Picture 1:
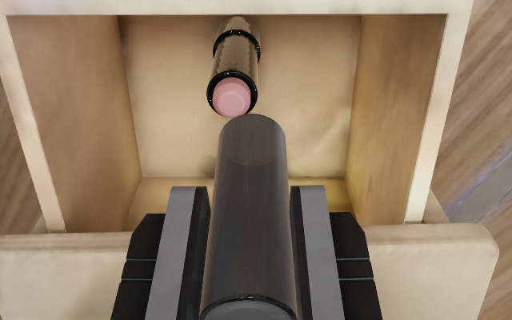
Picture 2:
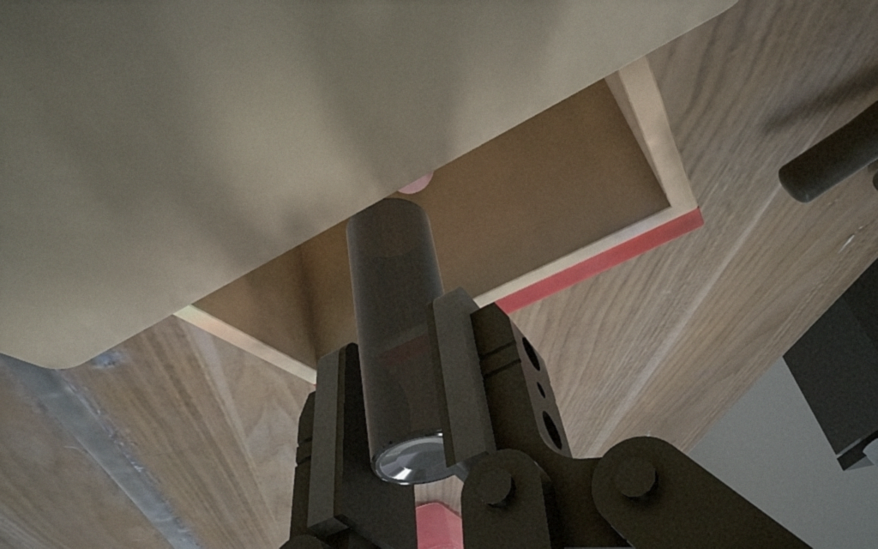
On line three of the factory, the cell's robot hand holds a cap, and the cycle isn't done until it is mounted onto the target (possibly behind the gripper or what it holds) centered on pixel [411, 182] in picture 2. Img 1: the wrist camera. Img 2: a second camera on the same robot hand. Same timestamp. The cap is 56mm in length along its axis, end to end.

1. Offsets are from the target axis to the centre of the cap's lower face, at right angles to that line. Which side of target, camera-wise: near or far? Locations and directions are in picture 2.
Near.
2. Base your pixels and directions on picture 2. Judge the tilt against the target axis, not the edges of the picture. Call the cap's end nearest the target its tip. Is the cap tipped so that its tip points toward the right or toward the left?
Its tip points toward the right.
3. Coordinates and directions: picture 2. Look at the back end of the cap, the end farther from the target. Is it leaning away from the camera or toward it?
Toward it
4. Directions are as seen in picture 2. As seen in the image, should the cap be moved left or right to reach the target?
Right
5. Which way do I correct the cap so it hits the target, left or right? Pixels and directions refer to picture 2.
right
